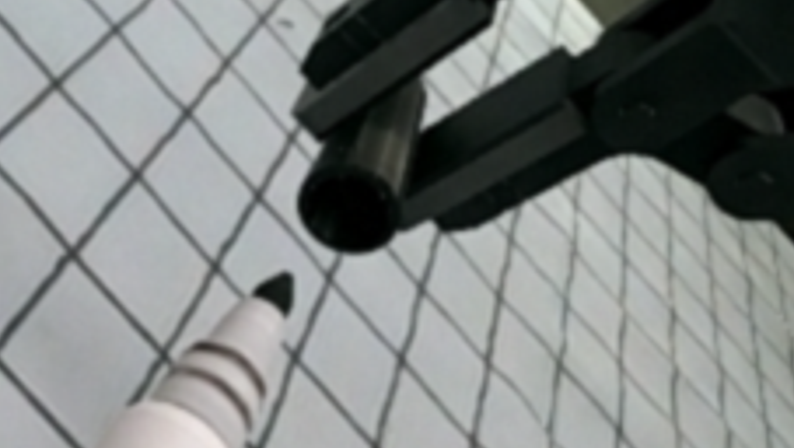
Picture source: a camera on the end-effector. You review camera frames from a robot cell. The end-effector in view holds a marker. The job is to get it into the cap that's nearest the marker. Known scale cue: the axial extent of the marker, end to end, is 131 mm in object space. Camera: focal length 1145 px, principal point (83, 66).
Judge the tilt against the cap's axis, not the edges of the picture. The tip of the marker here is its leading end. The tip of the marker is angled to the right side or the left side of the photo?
It is angled to the right side.

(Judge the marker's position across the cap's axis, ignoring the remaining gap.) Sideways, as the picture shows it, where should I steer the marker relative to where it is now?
Further right

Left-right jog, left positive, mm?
-4.5 mm

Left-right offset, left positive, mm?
4.5 mm

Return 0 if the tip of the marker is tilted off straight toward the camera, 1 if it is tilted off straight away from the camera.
0

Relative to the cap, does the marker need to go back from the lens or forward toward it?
Back from the lens, 7.0 mm.
